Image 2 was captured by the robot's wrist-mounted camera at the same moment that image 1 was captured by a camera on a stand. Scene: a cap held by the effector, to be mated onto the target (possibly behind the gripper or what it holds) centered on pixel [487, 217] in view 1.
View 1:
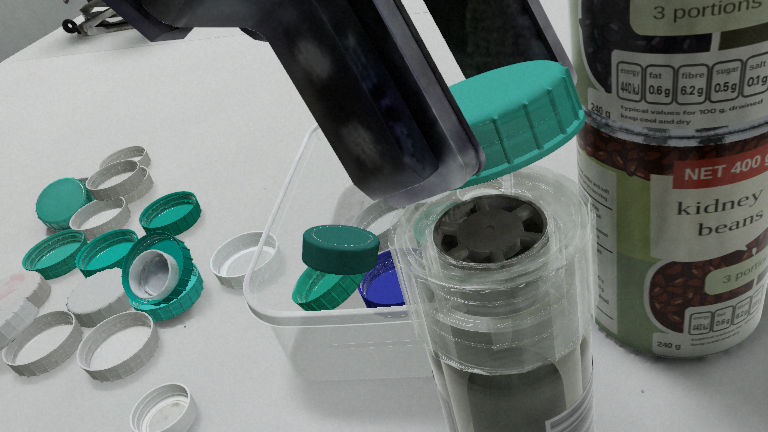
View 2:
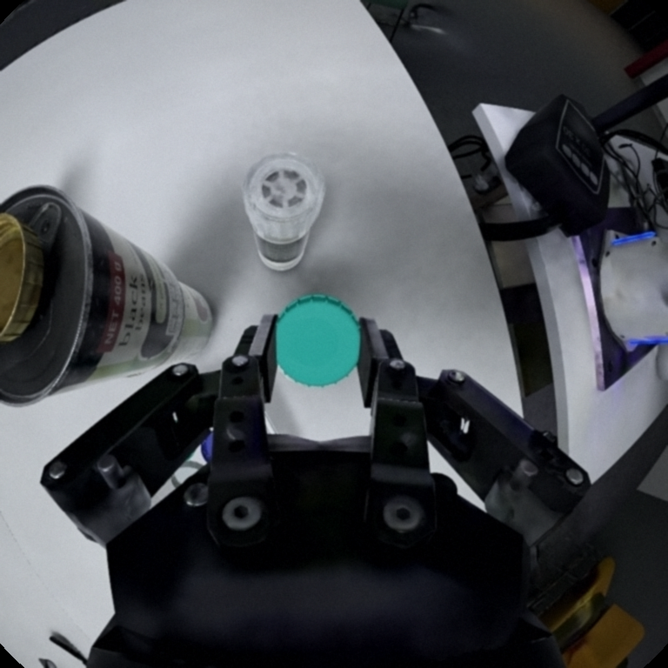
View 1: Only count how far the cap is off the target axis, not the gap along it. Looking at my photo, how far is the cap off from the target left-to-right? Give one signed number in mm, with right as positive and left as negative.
+2.3 mm
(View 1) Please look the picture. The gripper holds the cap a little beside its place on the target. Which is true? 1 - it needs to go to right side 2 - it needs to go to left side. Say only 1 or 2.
2
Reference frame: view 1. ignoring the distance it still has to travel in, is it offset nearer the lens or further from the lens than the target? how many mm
nearer the lens, 0.9 mm
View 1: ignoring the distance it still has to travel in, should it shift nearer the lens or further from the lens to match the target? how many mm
further from the lens, 0.9 mm
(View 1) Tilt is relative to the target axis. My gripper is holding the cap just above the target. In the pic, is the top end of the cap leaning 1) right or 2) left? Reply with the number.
2
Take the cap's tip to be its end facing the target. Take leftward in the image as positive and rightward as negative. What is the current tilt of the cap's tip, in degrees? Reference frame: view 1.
-10.9°
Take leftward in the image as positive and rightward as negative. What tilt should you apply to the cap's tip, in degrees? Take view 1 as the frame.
10.9°
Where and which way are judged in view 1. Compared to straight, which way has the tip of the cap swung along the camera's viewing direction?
Toward the camera
